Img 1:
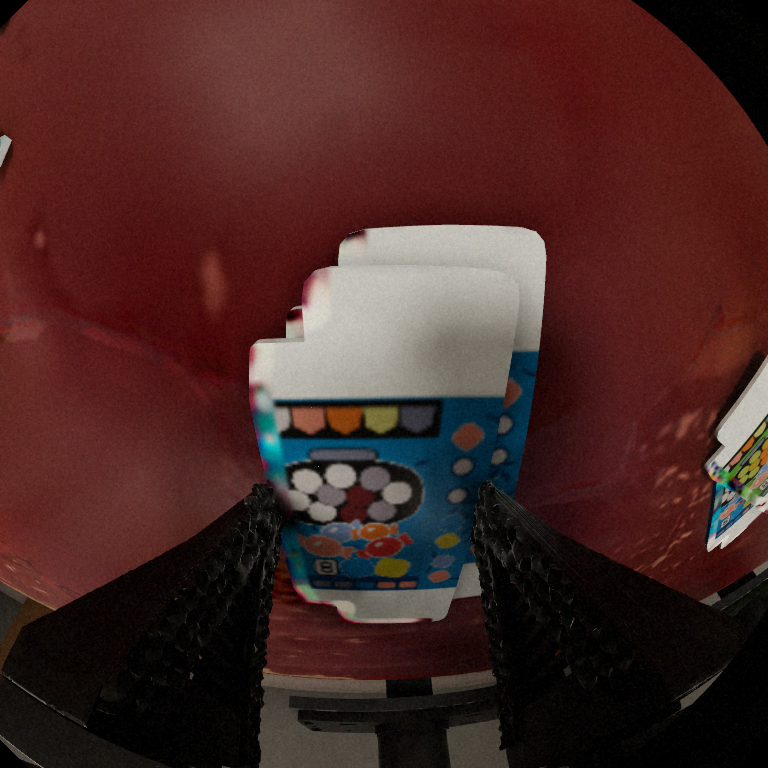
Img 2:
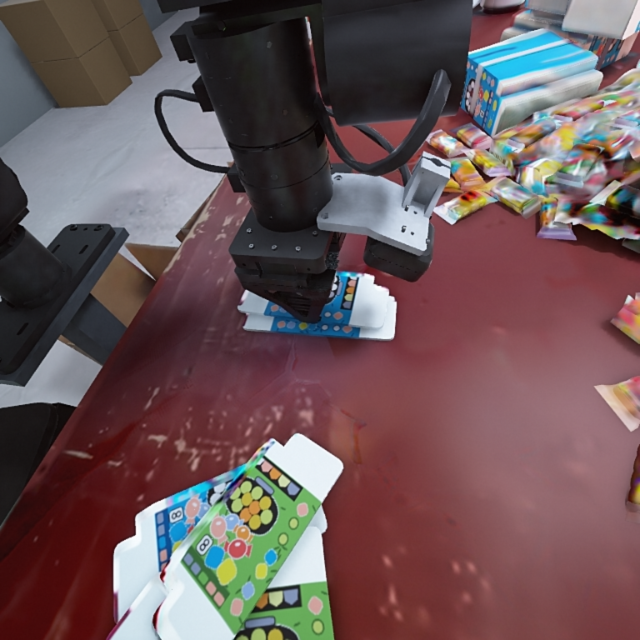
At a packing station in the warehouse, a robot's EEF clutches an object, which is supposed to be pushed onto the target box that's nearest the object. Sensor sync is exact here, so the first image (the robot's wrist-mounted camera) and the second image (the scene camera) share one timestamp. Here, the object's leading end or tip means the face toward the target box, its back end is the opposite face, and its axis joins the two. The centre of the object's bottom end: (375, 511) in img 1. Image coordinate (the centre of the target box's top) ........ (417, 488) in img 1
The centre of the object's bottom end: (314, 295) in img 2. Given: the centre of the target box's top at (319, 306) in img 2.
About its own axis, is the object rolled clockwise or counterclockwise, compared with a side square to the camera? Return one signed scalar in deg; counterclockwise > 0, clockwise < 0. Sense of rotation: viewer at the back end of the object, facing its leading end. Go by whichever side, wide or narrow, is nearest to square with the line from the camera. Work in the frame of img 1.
-1
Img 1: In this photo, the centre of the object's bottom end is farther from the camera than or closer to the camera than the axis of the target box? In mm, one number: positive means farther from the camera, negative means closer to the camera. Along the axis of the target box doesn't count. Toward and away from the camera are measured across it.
7.1
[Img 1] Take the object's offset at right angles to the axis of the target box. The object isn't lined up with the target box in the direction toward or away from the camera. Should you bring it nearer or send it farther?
Nearer
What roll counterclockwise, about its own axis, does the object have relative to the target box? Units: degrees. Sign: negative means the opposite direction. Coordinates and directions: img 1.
-4
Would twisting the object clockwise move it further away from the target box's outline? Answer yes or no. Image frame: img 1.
Yes
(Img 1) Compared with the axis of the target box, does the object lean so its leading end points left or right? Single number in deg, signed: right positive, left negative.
0
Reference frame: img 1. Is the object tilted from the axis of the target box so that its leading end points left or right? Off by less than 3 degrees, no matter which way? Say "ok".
ok
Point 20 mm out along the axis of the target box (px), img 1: (425, 543)
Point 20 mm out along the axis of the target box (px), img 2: (316, 292)
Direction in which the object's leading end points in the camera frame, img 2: [0.15, 0.58, 0.80]
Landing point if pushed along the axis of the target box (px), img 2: (314, 295)
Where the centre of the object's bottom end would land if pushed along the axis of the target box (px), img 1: (375, 509)
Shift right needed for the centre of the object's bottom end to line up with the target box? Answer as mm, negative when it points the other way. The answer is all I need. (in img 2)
2.3
